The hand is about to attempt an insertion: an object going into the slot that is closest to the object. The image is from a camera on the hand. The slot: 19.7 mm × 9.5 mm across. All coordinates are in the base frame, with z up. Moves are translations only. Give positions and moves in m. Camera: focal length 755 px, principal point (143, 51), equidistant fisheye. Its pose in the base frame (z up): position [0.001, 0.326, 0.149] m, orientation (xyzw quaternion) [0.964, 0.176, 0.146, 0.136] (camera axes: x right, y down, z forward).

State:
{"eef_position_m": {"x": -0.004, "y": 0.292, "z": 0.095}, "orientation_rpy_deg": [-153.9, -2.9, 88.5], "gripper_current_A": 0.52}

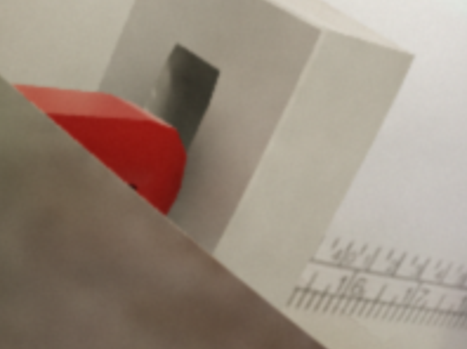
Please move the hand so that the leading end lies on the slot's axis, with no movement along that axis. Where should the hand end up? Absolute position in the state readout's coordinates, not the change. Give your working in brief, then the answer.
Now at {"x": -0.004, "y": 0.292, "z": 0.095}
Move by {"x": -0.001, "y": 0.006, "z": -0.003}
x: -0.004 - 0.001 = -0.005
y: 0.292 + 0.006 = 0.298
z: 0.095 - 0.003 = 0.092
Final answer: {"x": -0.005, "y": 0.298, "z": 0.092}
